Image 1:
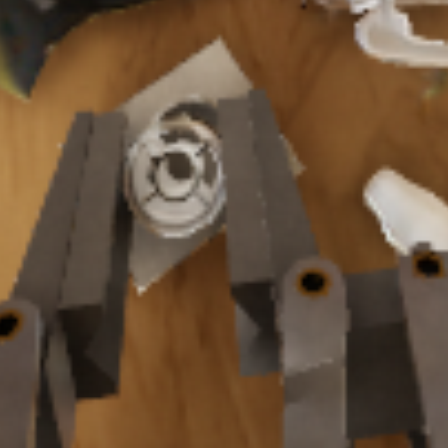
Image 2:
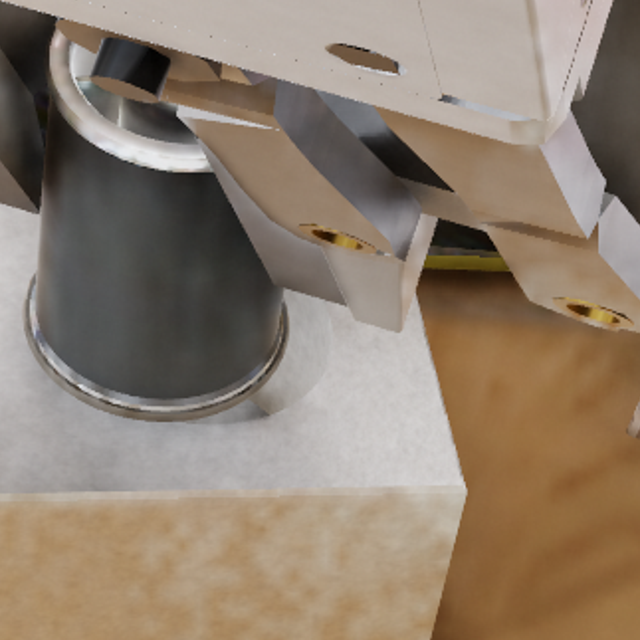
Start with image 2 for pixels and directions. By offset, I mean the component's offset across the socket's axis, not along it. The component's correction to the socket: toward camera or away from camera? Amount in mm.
Away from camera, 3.1 mm.
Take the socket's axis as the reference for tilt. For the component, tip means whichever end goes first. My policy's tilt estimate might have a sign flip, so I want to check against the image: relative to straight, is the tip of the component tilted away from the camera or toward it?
The tip is tilted away from the camera.
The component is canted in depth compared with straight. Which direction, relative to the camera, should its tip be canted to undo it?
Toward the camera
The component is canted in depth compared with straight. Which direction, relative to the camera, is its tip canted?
Away from the camera
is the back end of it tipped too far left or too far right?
left
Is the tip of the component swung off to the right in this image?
Yes.
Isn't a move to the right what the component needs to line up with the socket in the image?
Yes
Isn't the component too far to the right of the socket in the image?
No
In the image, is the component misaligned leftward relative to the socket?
Yes
